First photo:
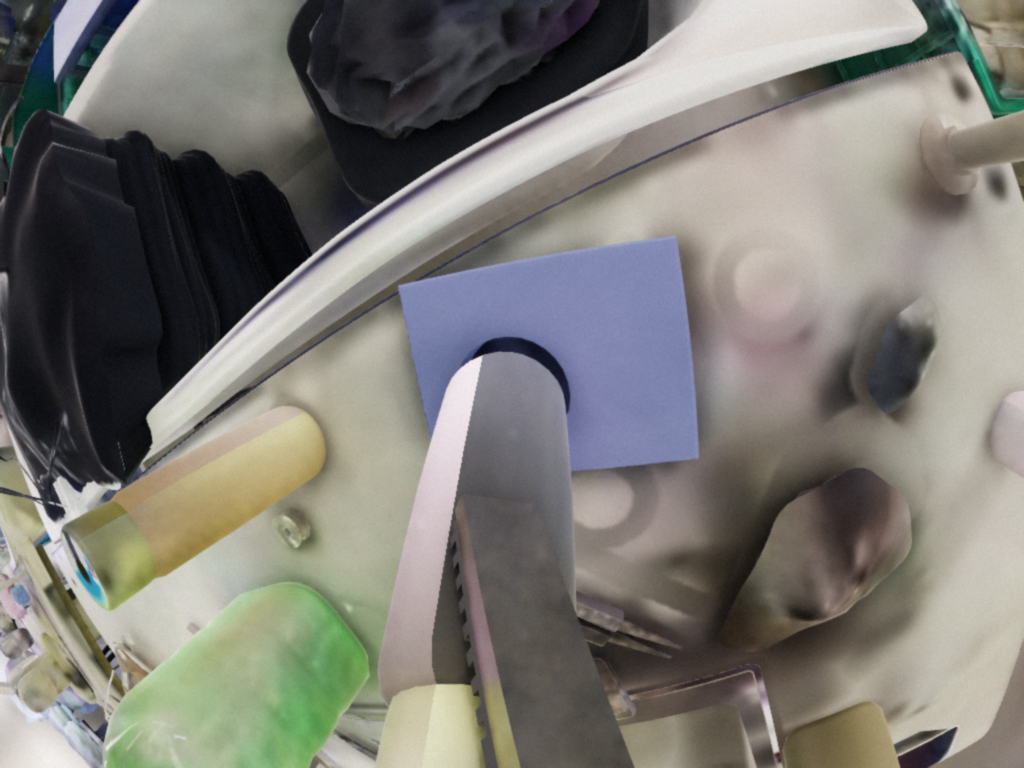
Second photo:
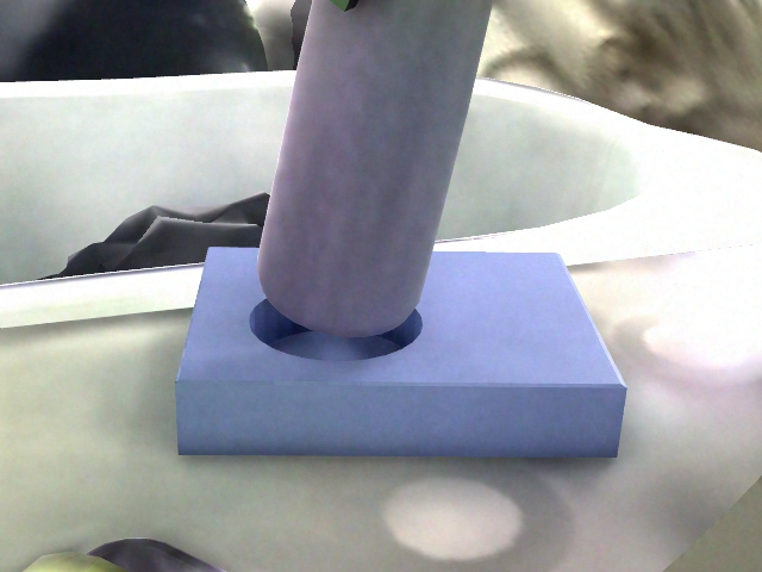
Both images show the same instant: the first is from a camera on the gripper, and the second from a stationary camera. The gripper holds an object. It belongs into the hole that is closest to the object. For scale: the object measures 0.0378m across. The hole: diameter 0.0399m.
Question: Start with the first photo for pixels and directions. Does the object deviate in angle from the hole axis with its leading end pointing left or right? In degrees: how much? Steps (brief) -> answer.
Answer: Leading end at [504, 403]
50 mm back along its center line: [494, 506]
If it were straight, that would be at [449, 467]
The difference has a component of 41.4 px right
At about 4.29 px/mm, that's 41.4 / 4.29 = 9.7 mm
Its tail end leans asin(9.7 / 50) = 11° that way, so its leading end points left
Final answer: 11 deg left
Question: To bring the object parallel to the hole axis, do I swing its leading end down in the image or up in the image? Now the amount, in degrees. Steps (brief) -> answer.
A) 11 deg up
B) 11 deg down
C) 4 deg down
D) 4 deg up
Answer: Leading end at [504, 403]
50 mm back along its center line: [494, 506]
If it were straight, that would be at [449, 467]
The difference has a component of 37.5 px down in the image
At about 3.95 px/mm, that's 37.5 / 3.95 = 9.5 mm
Its tail end leans asin(9.5 / 50) = 11° that way, so its leading end points up in the image
Final answer: B
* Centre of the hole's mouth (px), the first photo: [510, 395]
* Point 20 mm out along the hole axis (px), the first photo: [494, 414]
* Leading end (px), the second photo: [337, 287]
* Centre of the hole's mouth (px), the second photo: [336, 320]
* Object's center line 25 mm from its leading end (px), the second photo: [358, 196]
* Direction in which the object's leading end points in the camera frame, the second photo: [-0.20, 0.78, 0.59]
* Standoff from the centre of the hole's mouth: 8.2 mm
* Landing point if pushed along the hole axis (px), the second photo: [336, 320]
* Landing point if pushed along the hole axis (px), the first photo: [511, 396]
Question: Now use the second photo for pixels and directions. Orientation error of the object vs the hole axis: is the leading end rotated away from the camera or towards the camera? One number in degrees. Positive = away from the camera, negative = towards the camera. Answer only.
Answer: 13
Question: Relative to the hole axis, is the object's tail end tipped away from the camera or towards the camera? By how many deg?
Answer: 13 deg towards
